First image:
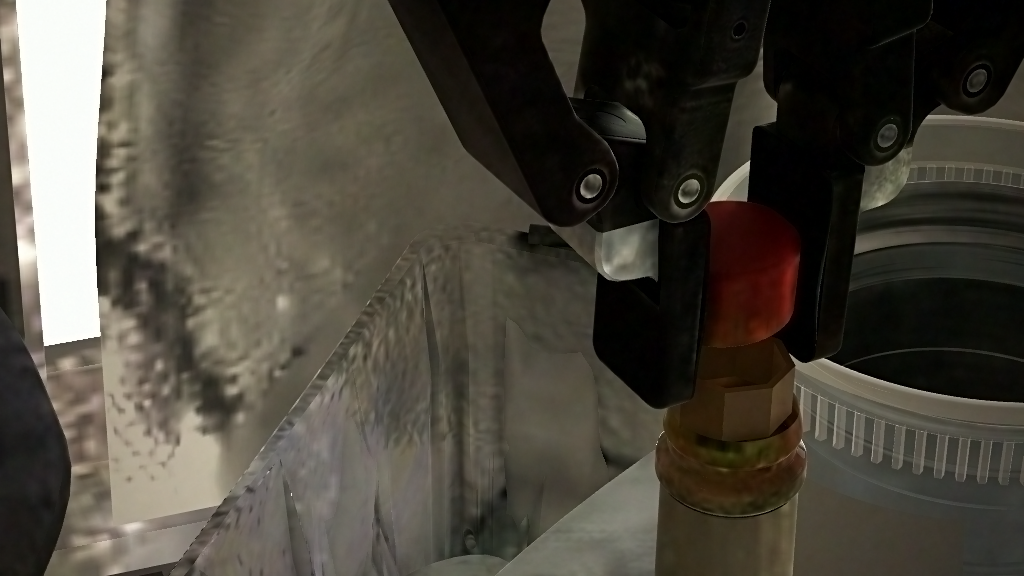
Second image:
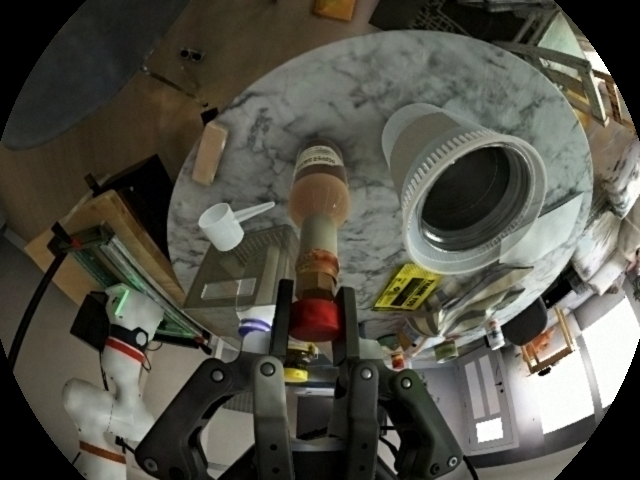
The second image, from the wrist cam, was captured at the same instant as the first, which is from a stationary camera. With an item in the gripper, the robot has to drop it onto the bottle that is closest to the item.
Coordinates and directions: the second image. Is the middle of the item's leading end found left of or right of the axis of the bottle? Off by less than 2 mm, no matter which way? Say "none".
none
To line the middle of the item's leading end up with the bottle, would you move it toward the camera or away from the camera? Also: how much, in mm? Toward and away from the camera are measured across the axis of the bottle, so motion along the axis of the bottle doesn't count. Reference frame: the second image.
Away, 2.7 mm
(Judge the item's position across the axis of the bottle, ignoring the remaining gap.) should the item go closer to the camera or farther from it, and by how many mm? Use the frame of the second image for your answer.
farther from the camera, 2.7 mm
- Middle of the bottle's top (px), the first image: [732, 358]
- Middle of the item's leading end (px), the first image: [722, 305]
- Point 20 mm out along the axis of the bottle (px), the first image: [739, 257]
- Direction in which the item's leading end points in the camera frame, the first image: [-0.01, 0.85, 0.53]
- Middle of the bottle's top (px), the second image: [314, 297]
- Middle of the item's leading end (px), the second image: [313, 310]
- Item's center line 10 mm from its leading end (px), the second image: [312, 328]
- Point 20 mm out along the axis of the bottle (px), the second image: [313, 332]
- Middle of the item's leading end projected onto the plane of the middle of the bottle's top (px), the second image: [314, 294]
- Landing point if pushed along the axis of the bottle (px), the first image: [718, 353]
